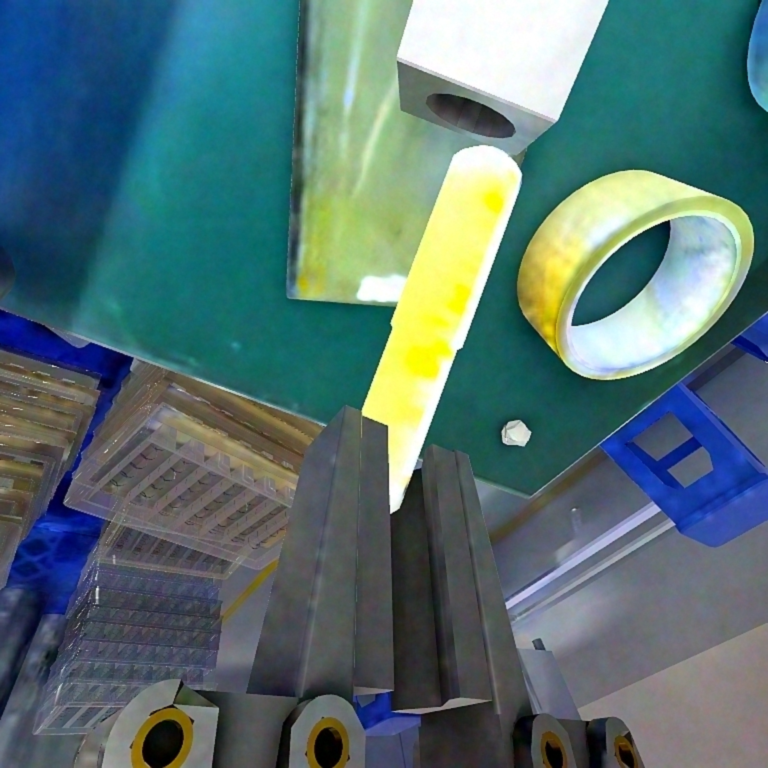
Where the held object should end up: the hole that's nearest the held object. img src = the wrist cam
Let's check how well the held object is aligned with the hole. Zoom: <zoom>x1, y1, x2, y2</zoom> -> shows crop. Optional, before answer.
<zoom>280, 100, 680, 500</zoom>
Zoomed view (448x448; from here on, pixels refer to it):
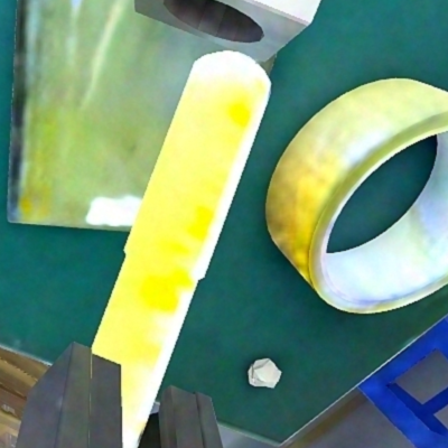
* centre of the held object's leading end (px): [234, 71]
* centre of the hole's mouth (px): [213, 19]
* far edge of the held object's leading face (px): [225, 90]
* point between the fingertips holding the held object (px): [120, 404]
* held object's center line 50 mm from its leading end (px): [167, 252]
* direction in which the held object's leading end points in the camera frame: [0.35, -0.94, 0.06]
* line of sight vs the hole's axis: 75°
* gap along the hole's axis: 9.1 mm
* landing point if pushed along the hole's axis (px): [249, 32]
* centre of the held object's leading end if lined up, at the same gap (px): [198, 58]
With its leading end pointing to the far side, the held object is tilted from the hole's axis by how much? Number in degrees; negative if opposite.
22
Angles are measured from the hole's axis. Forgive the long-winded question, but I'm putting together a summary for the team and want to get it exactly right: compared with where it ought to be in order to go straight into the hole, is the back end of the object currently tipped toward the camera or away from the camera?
Toward
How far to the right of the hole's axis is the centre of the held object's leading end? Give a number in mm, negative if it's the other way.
9.7
